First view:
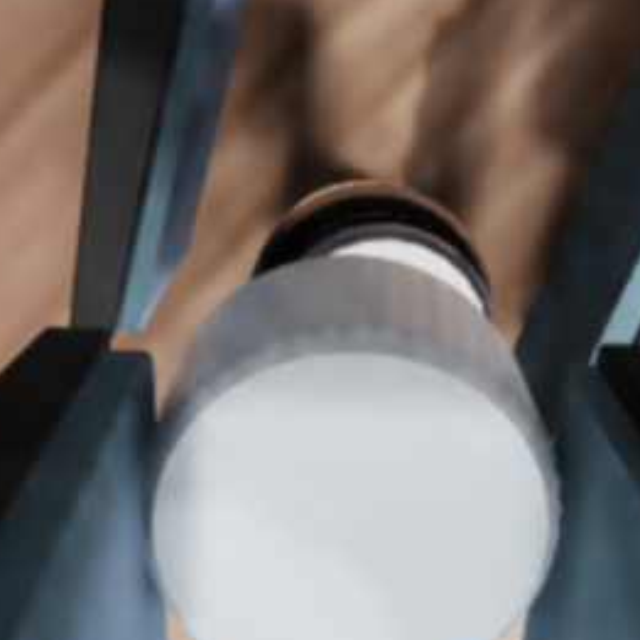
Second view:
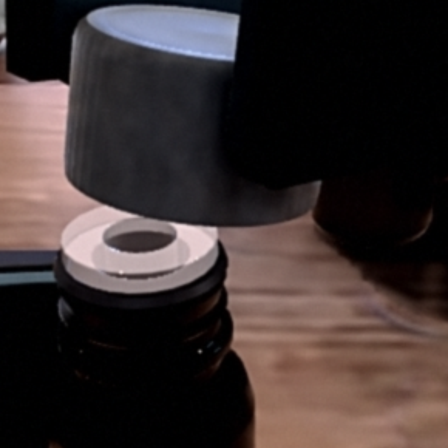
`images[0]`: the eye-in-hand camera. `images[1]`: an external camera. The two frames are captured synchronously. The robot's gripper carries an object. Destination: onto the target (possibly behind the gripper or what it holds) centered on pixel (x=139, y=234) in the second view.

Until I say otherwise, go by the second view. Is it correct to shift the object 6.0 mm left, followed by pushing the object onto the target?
No. Swing the object's rear end 8.1° left and 6.7° towards the camera, pivoting on its leading end. Then make that move, and slide it straight on.
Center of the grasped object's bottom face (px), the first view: (345, 430)
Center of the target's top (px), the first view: (383, 349)
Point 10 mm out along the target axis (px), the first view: (392, 373)
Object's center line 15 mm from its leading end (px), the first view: (349, 531)
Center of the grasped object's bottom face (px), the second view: (193, 180)
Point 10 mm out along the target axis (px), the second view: (133, 150)
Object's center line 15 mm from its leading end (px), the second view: (208, 41)
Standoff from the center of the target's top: 5.7 mm
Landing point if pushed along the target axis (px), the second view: (194, 227)
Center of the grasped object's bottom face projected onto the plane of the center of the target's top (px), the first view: (343, 413)
